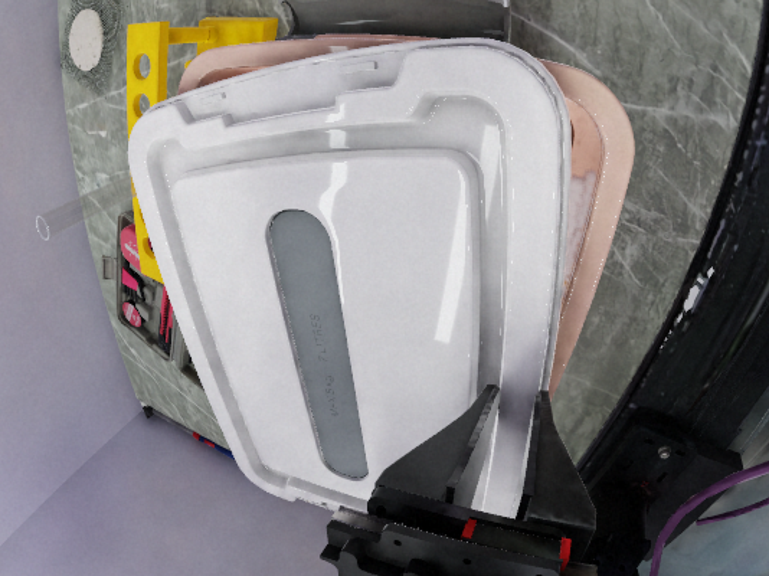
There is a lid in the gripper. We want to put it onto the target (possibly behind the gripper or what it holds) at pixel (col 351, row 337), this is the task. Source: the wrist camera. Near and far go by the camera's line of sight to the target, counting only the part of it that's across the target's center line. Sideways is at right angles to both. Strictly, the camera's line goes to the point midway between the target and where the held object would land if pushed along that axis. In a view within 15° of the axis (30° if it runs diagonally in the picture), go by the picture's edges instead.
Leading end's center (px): [339, 354]
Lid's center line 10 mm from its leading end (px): [330, 364]
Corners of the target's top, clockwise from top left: [171, 53], [652, 88], [477, 540], [231, 438]
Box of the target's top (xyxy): [171, 53, 652, 540]
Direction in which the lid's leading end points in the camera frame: [0.44, -0.54, 0.72]
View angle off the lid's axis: 46 degrees
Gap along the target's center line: 3.7 mm
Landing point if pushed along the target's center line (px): [342, 350]
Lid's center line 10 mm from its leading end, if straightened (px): [330, 365]

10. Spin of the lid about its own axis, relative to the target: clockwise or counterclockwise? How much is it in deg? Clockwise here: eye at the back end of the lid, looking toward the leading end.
11 degrees counterclockwise

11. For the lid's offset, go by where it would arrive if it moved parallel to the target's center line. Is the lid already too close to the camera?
No

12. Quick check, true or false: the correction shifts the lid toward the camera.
True
